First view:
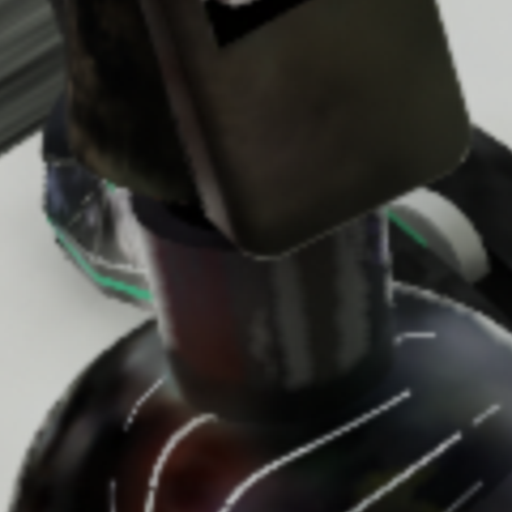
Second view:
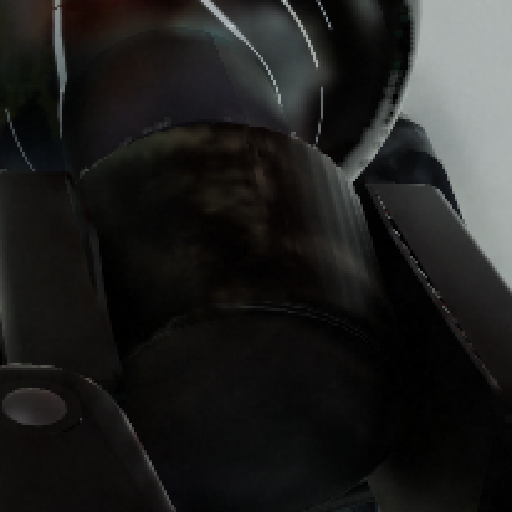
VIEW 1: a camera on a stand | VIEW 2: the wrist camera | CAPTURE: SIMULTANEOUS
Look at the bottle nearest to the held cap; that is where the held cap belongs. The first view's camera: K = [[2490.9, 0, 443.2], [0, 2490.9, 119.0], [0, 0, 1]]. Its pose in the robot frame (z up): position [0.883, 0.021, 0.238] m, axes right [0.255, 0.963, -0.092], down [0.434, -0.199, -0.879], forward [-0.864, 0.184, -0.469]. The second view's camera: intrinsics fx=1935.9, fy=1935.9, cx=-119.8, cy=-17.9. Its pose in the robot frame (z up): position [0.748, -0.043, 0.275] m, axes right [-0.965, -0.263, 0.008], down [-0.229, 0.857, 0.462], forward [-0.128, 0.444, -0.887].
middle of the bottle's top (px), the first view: [256, 183]
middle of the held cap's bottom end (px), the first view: [224, 139]
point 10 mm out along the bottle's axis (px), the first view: [241, 81]
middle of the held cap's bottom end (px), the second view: [203, 239]
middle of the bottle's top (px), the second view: [198, 226]
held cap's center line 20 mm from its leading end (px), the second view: [240, 421]
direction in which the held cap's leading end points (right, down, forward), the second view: [-0.01, -0.59, 0.80]
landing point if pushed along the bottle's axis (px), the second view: [193, 203]
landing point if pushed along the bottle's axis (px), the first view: [233, 195]
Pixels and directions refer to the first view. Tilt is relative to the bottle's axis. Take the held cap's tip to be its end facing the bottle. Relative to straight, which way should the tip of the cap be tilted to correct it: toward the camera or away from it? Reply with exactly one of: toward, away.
away
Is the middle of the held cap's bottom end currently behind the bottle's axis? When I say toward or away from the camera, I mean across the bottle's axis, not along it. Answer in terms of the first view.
no
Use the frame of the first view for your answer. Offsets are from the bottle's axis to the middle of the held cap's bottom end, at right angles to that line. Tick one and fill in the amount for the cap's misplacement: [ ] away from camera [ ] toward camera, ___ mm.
Toward camera, 1.5 mm
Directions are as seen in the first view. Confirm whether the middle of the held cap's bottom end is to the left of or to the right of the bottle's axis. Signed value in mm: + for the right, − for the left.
-2.1
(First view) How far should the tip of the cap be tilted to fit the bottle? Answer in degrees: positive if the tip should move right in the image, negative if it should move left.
+8°
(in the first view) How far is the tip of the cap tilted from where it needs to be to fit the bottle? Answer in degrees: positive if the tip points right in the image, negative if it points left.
-8°
